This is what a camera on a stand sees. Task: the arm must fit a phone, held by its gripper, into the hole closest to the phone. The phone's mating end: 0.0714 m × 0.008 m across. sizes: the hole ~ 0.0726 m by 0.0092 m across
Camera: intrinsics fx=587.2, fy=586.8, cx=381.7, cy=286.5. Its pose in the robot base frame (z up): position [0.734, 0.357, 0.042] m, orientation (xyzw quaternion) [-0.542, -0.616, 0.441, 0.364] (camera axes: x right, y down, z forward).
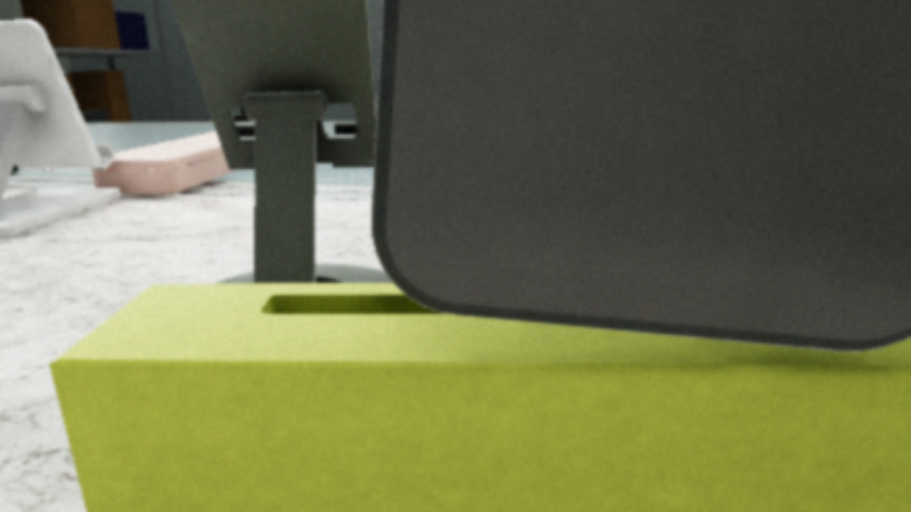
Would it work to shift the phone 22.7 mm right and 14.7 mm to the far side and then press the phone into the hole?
No. That move goes the wrong way. Swing the phone's rear end 4 degrees left and 4 degrees to the near side, pivoting on its bottom. Turn it 2 degrees counterclockwise, as seen from its rear end. Shift the phone 22.7 mm left and 14.7 mm to the far side. Then slide it straight in.
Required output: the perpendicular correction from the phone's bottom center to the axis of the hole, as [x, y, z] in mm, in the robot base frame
[-17.6, -20.5, 0.0]
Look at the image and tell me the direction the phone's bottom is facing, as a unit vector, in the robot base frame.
[0.06, -0.08, -0.99]
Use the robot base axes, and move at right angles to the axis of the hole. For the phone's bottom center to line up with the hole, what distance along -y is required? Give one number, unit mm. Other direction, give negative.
20.5
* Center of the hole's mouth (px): x=476, y=303
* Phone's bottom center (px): x=633, y=326
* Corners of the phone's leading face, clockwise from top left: x=415, y=296, x=849, y=337, x=890, y=361, x=412, y=314
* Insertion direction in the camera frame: [0.03, 0.94, 0.35]
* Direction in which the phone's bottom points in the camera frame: [-0.06, 0.95, 0.30]
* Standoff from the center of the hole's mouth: 4.5 mm
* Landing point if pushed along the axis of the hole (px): x=629, y=356
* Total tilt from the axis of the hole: 6 degrees
